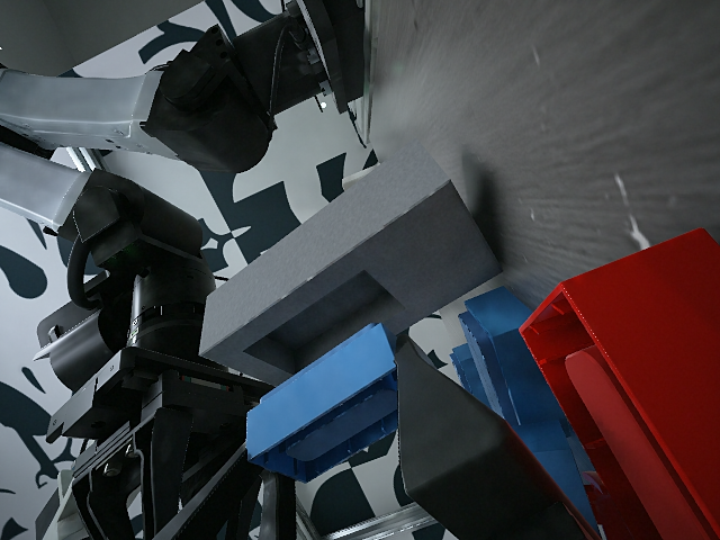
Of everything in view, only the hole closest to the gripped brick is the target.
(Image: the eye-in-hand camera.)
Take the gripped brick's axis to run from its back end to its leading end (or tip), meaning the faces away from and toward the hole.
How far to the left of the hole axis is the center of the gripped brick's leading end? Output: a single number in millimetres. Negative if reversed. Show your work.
Leading end at (334, 375), hole at (325, 329)
Gap along the axis ≈ 20.3 mm
Pushed straight in, it lands at (327, 334)
Its miss has a component of 0.9 px to the right
Scale that way ≈ 2.28 px/mm
Offset = 0.9 / 2.28 = 0.4 mm
So: -0.4
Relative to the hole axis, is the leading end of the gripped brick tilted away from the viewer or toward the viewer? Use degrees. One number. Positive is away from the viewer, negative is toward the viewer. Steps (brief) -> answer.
If it were straight, the gripped brick would be seen about 60° from end-on
It's seen about 53° from end-on
Its back end leans 60 - 53 = 7° toward the viewer, so its leading end points away from the viewer
So: 7
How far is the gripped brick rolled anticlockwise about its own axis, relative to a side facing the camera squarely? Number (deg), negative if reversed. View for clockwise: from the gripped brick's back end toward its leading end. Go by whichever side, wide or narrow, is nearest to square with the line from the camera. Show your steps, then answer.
Across its leading end, its midline runs from (279, 411) to (393, 336)
Square to the camera, that would run from (261, 392) to (403, 358)
So it's rolled about 31° anticlockwise
So: 31
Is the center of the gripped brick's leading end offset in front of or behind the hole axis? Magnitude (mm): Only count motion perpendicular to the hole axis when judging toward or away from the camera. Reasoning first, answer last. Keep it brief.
Leading end at (334, 375), hole at (325, 329)
Gap along the axis ≈ 20.3 mm
Pushed straight in, it lands at (327, 334)
Its miss has a component of 5.5 px away from the viewer
Scale that way ≈ 1.38 px/mm
Offset = 5.5 / 1.38 = 4.0 mm
So: behind, 4.0 mm
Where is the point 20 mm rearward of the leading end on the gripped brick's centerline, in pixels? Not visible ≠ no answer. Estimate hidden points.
(343, 420)
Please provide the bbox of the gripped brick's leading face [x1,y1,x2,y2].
[256, 319, 409, 421]
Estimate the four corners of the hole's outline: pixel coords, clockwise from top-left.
(242, 351), (364, 269), (406, 308), (295, 376)
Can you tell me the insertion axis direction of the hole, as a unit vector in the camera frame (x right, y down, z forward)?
[-0.21, -0.67, 0.71]
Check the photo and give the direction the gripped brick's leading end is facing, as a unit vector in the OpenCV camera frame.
[-0.22, -0.57, 0.79]
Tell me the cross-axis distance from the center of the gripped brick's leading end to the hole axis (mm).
4.0 mm
